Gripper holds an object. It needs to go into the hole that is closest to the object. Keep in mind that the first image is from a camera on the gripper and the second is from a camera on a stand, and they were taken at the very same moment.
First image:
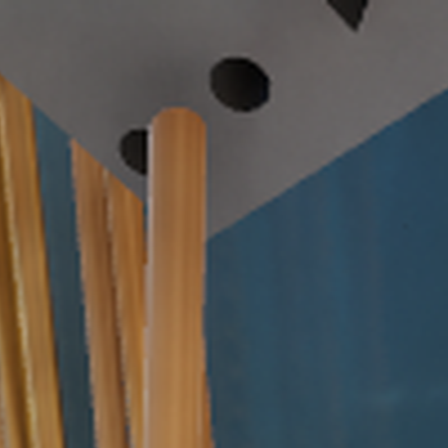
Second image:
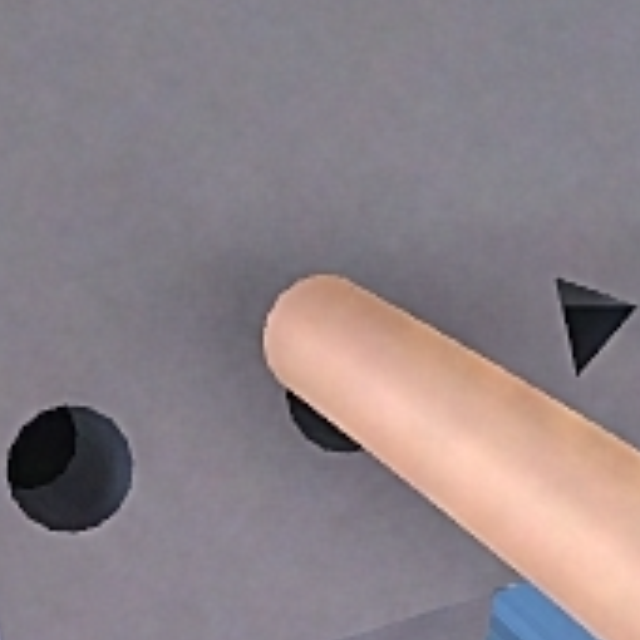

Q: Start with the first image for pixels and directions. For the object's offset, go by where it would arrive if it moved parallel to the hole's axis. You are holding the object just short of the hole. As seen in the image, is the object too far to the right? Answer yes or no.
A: No
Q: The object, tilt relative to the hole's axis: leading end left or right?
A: Left
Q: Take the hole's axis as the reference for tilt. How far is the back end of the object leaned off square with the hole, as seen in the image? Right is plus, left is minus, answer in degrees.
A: 14.1°
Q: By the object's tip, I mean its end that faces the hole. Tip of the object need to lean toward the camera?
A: No
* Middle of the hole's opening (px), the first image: (239, 84)
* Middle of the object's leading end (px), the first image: (178, 125)
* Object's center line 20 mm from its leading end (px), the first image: (175, 272)
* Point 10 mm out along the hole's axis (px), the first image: (222, 145)
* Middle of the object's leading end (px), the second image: (317, 333)
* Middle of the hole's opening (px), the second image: (345, 390)
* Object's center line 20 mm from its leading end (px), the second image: (483, 445)
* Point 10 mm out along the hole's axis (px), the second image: (400, 399)
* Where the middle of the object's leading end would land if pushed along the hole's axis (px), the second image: (275, 331)
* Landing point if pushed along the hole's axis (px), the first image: (194, 72)
